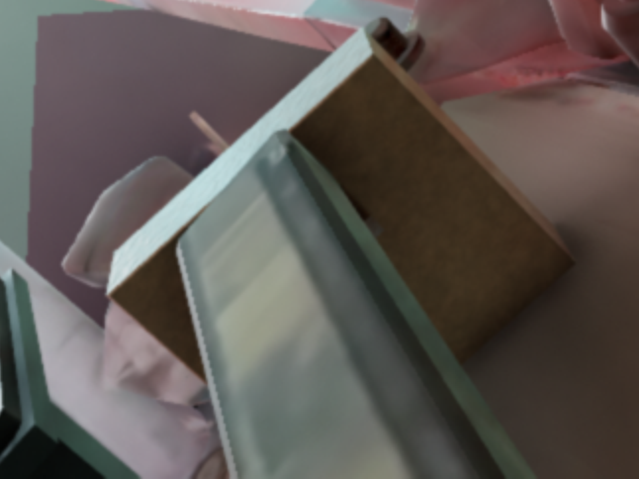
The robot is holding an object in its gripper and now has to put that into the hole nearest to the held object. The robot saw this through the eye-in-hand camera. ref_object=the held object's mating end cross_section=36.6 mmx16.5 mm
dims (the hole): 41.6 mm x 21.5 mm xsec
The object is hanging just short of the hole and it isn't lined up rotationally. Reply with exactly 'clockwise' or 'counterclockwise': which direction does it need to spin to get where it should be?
clockwise
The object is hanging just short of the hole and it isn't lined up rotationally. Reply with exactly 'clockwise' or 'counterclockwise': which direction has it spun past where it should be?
counterclockwise
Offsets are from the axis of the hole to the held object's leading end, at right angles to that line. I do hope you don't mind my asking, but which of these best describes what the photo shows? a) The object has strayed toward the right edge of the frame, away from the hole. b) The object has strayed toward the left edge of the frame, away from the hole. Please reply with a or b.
b
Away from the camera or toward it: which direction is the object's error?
Toward the camera.
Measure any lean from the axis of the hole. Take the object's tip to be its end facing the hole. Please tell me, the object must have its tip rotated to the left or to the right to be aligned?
To the right.
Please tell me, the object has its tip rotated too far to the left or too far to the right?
Too far to the left.
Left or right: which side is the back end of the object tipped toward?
Right
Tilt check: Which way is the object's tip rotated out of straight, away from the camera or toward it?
The tip is rotated 5.2° away from the camera.
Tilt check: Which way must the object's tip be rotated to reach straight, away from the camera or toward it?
The tip must be rotated 5.2° toward the camera.
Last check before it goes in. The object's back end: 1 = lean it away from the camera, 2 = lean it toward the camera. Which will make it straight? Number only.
1
